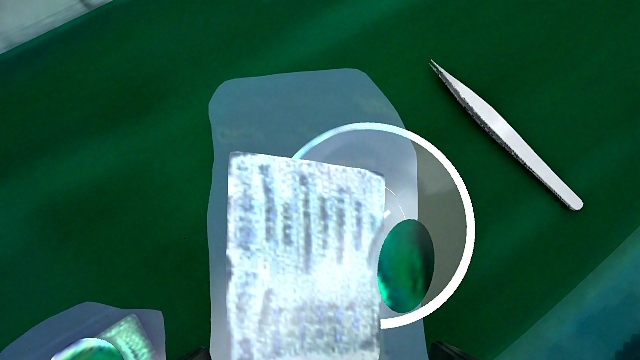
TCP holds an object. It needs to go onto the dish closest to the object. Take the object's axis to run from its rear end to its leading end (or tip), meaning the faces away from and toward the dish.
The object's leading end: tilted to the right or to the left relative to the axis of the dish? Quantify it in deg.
1 degree left
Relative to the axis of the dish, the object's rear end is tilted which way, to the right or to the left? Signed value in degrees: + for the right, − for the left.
1
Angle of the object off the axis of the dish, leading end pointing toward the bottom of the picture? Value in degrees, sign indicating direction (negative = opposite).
-1
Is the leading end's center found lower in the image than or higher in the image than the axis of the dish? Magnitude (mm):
3.2 mm lower
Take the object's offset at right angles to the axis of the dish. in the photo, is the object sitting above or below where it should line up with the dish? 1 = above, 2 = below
2
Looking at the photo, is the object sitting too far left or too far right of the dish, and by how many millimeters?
Too far left, 19.2 mm
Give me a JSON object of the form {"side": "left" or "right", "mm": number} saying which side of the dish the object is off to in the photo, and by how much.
{"side": "left", "mm": 19.2}
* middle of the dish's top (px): (372, 216)
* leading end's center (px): (318, 225)
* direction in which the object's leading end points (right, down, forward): [-0.02, 0.23, 0.97]
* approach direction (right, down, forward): [-0.01, 0.24, 0.97]
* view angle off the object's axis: 5 degrees
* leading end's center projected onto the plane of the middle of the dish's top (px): (318, 225)
